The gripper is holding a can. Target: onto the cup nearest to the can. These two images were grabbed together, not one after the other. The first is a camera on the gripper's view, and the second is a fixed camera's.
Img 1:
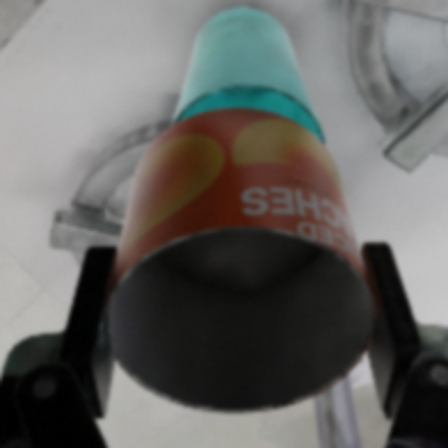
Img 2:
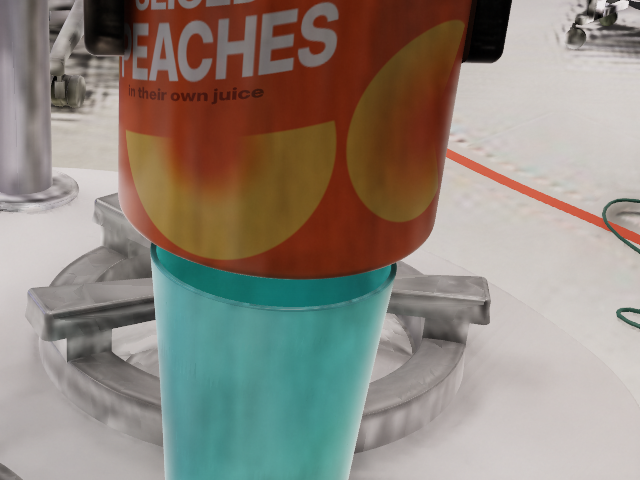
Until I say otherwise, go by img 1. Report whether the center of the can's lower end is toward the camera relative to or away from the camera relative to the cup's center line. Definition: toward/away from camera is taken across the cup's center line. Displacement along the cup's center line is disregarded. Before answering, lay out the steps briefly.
Img 1: leading end at (237, 198), cup at (246, 156)
Img 2: leading end at (278, 203), cup at (274, 250)
Let g be the gap along the axis, d the offset away from img 1's camera, and s the offset to the right in img 1
s ≈ -3.0 mm
In img 1 it looks 13.3 mm out along the axis: 0.58 g + 0.81 d + 0.01 s = 13.3
In img 2 it looks 9.9 mm out along the axis: 0.91 g + 0.41 d - 0.1 s = 9.9
Solving: g = 4.6 mm, d = 13.1 mm
So: away
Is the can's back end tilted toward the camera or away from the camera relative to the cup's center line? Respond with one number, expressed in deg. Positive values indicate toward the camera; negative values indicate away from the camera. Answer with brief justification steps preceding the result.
If it were straight, the can would be seen about 40° from end-on
It's seen about 36° from end-on
Its back end leans 40 - 36 = 4° toward the camera, so its leading end points away from the camera
So: +4
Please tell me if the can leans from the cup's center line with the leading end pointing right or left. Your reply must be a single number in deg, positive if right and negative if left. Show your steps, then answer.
Leading end at (237, 198)
50 mm back along its center line: (241, 316)
If it were straight, that would be at (238, 325)
The difference has a component of 2.8 px right
At about 4.01 px/mm, that's 2.8 / 4.01 = 0.7 mm
Its back end leans asin(0.7 / 50) = 1° that way, so its leading end points left
So: -1
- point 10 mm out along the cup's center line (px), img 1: (246, 176)
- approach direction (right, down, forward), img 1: [-0.04, -0.65, 0.76]
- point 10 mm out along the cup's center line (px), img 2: (278, 204)
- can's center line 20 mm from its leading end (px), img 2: (285, 112)
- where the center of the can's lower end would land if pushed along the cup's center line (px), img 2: (276, 224)
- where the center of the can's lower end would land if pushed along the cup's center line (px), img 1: (237, 189)
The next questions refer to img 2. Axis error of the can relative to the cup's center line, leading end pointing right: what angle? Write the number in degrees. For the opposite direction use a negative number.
0
